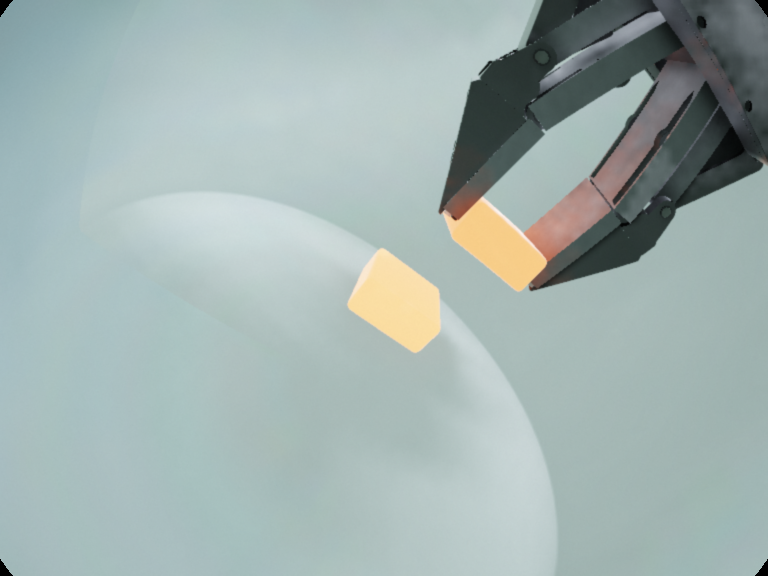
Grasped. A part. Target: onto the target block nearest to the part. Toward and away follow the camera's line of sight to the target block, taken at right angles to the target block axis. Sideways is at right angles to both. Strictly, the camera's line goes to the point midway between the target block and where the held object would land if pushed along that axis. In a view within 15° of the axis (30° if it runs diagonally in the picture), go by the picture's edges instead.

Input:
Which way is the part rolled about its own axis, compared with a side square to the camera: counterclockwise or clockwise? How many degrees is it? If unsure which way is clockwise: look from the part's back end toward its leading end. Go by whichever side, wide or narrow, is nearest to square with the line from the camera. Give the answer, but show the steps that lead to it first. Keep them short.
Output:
Across its leading end, its midline runs from (444, 222) to (507, 274)
Square to the camera, that would run from (445, 219) to (509, 280)
So it's rolled about 23° counterclockwise
=> Counterclockwise, 23°
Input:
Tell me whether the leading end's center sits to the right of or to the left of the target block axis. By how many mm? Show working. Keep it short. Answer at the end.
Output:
Leading end at (477, 249), target block at (409, 284)
Gap along the axis ≈ 25.9 mm
Pushed straight on, it lands at (430, 299)
Its miss has a component of 25.3 px right
Scale that way ≈ 2.71 px/mm
Offset = 25.3 / 2.71 = 9.3 mm
=> Right, 9.3 mm
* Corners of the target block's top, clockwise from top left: (381, 245), (440, 289), (442, 331), (368, 278)
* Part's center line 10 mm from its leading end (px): (497, 228)
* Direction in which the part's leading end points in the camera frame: [-0.59, 0.69, 0.43]
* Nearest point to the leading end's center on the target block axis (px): (456, 232)
